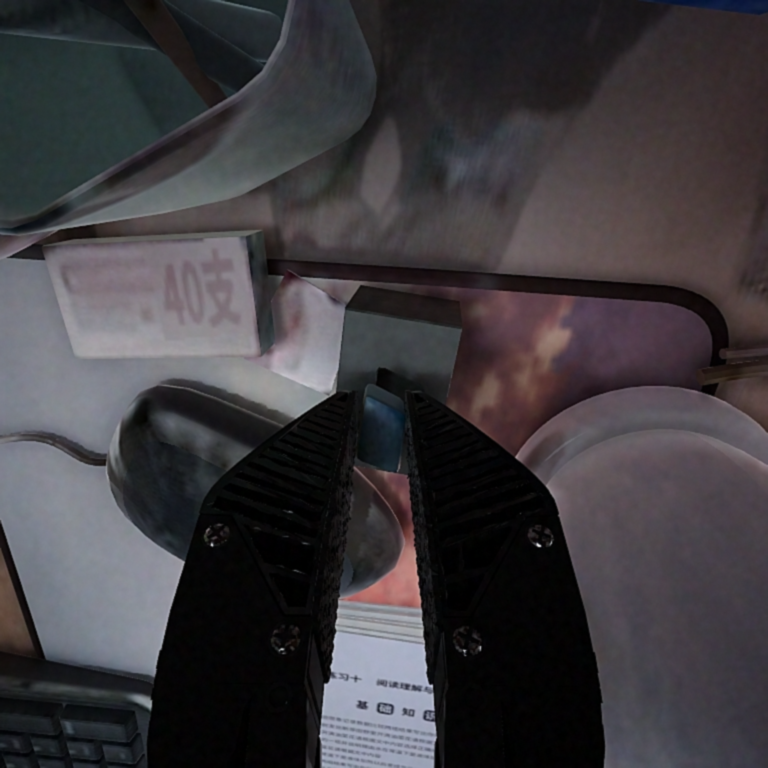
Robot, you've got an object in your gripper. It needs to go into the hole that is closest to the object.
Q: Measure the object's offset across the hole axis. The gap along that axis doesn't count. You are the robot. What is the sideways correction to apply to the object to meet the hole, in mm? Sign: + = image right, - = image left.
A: +3.8 mm
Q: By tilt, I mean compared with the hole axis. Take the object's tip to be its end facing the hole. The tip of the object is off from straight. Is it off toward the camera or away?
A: away
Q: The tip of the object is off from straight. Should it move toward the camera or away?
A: toward
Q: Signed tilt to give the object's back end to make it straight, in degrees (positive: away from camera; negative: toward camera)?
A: +12°
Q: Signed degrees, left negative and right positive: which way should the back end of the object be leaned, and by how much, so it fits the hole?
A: -4°
